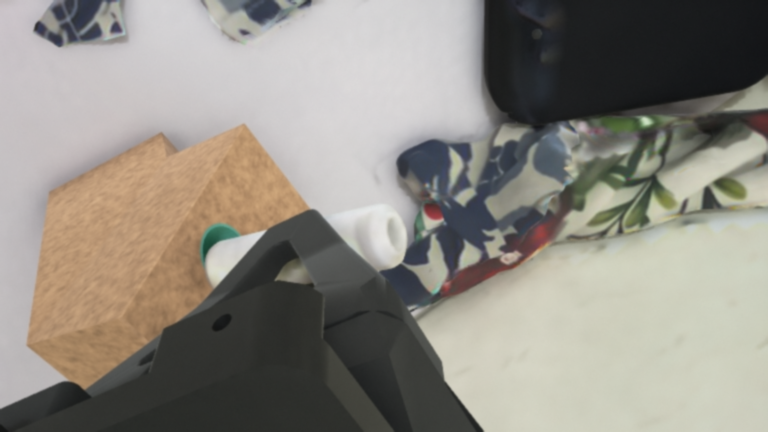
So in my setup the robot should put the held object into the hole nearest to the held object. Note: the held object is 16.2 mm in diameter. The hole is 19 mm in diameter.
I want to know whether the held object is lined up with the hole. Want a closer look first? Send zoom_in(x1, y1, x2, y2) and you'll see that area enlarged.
zoom_in(130, 92, 470, 432)
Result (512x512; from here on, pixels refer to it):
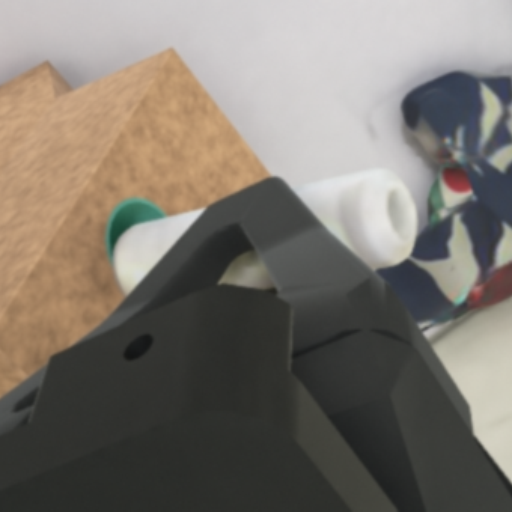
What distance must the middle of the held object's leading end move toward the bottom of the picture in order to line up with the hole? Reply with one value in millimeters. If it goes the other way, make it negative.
-3
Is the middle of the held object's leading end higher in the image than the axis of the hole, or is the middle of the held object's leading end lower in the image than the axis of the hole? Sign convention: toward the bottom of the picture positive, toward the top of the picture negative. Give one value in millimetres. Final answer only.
3
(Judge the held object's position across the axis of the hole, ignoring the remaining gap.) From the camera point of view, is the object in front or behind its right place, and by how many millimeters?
In front, 8 mm
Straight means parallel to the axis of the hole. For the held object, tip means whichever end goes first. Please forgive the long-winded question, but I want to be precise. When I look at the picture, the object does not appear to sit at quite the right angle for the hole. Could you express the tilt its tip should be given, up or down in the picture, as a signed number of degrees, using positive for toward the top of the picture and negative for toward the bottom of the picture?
-4°
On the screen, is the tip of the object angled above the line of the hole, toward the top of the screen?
Yes
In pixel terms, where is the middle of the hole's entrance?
[145, 249]
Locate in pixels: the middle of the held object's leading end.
[135, 268]
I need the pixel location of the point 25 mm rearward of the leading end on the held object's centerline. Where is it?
[240, 246]
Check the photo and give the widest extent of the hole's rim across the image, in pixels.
97
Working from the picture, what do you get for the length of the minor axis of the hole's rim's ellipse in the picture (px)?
66
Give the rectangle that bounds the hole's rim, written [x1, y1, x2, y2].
[109, 202, 179, 296]
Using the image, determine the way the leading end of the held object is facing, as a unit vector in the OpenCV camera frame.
[-0.85, 0.19, 0.48]
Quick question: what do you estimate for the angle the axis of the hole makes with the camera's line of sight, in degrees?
48
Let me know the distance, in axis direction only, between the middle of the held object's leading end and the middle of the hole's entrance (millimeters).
3
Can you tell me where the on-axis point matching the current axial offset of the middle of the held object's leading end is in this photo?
[157, 245]
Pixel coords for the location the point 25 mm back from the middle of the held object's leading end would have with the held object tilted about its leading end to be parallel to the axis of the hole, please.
[237, 237]
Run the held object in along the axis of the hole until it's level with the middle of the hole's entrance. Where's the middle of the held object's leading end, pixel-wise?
[124, 272]
